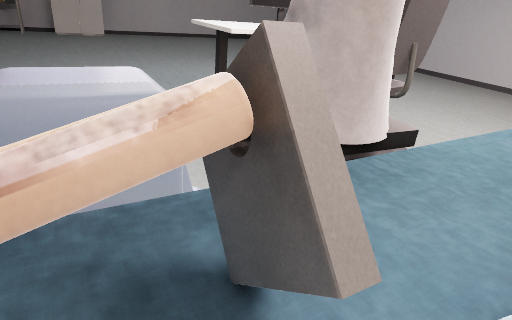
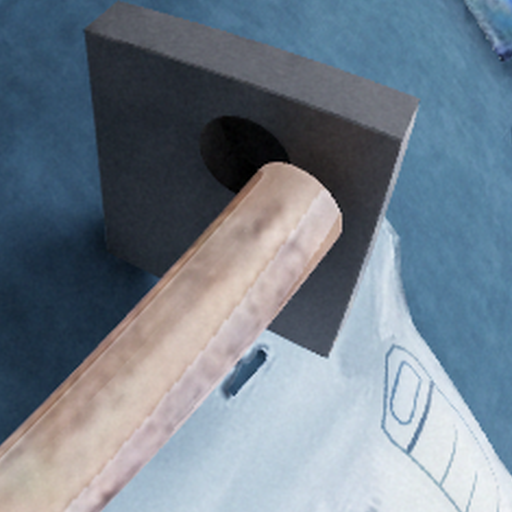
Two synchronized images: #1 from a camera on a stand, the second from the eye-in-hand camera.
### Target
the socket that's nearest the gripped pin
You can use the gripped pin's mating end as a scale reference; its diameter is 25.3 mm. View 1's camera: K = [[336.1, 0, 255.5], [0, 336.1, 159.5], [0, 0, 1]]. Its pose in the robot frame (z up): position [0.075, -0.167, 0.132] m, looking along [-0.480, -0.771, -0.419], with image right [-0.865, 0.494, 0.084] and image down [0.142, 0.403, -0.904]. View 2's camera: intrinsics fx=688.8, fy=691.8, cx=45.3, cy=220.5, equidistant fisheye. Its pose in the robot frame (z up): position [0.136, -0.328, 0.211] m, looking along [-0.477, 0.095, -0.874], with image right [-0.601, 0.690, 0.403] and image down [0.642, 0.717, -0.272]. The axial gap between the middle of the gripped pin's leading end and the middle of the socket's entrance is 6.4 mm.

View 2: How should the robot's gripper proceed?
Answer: Swing the gripped pin's tail end 6° right and 15° to the near side, pivoting on its leading end. Move the gripped pin 17.7 mm left and 7.9 mm to the far side. Then push it straight in.
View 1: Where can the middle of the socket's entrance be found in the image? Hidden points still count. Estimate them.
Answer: (235, 126)
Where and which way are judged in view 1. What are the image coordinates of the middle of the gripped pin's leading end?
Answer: (238, 103)
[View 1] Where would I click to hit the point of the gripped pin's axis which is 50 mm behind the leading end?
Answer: (101, 156)
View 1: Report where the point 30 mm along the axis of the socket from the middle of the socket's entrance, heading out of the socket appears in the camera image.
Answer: (165, 133)
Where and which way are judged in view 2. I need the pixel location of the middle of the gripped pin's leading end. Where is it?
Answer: (303, 196)
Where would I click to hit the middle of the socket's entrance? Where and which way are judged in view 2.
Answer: (244, 159)
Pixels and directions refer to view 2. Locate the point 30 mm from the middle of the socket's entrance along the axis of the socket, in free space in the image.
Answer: (189, 235)
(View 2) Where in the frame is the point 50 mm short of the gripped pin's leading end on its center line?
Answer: (171, 350)
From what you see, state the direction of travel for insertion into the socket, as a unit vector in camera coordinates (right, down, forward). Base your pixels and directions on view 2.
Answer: [0.60, -0.64, 0.48]
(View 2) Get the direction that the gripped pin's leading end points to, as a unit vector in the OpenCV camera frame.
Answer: [0.70, -0.69, 0.21]
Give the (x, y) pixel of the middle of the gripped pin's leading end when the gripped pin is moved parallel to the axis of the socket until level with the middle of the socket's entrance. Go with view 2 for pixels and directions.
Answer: (313, 180)
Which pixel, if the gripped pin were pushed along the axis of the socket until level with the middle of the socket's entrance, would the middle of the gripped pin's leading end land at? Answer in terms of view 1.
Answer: (253, 102)
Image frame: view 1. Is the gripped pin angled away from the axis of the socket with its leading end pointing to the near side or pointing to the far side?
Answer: near side
